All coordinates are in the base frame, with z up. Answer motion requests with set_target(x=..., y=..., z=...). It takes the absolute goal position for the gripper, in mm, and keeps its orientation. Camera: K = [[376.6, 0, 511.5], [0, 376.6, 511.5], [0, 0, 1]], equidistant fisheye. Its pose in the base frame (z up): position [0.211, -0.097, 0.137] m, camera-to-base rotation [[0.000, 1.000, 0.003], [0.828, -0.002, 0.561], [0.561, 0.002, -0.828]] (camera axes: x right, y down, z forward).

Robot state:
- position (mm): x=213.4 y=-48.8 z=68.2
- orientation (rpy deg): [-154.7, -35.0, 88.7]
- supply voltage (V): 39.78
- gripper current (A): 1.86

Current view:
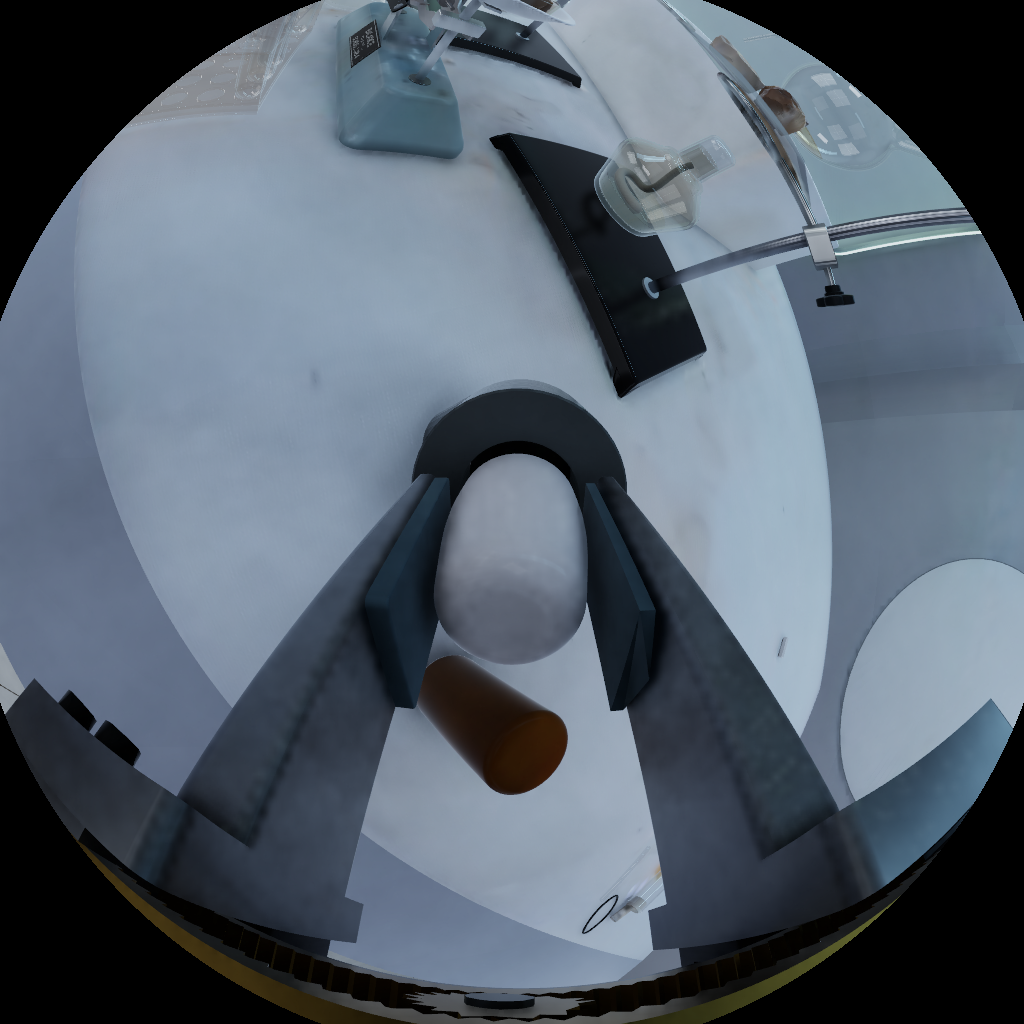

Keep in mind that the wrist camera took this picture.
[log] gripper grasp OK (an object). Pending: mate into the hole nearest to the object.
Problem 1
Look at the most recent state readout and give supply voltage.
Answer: 39.78 V

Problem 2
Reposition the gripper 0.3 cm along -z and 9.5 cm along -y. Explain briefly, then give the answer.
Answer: Now at x=213.4 y=-48.8 z=68.2
Move by x=0.0 y=-95.0 z=-3.0
x: 213.4 + 0.0 = 213.4
y: -48.8 - 95.0 = -143.8
z: 68.2 - 3.0 = 65.2
Final answer: set_target(x=213.4, y=-143.8, z=65.2)
